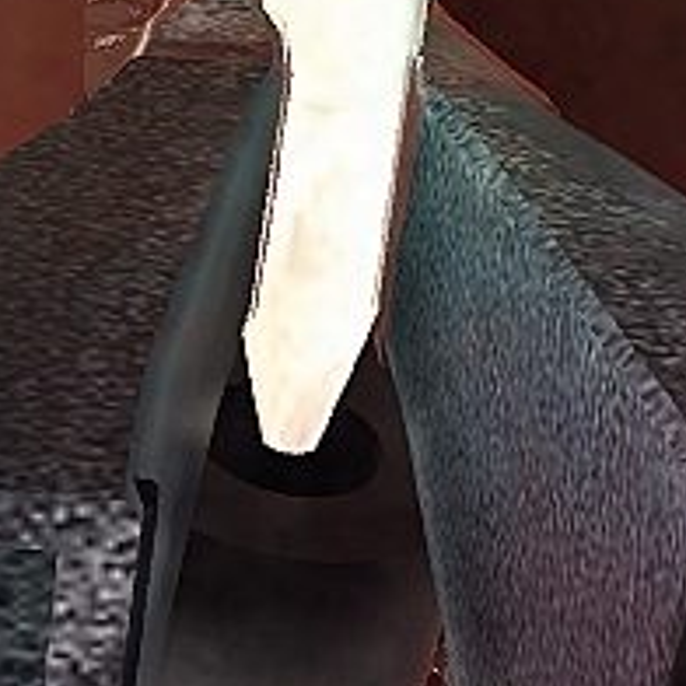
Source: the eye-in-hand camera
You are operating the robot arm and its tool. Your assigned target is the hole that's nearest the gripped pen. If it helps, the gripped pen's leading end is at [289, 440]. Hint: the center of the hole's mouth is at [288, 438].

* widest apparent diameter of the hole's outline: 194 px
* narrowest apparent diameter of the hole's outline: 108 px
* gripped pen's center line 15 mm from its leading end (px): [317, 225]
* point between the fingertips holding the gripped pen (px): [329, 37]
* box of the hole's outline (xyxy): [192, 381, 383, 497]
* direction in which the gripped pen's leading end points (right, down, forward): [-0.14, 0.93, 0.34]
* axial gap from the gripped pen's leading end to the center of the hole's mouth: 3 mm
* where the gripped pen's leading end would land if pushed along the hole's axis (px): [279, 482]
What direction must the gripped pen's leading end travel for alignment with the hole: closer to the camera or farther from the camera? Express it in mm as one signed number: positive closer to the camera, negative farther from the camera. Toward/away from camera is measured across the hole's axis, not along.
-5
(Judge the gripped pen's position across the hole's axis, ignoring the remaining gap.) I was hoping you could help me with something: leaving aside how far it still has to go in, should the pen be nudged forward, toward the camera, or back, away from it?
back
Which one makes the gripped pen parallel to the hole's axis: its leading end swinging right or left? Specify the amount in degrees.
6° left
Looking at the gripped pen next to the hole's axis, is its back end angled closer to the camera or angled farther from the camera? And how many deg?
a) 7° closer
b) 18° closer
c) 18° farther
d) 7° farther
d
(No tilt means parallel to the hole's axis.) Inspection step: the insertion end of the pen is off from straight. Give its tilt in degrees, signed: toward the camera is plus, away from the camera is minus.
7°
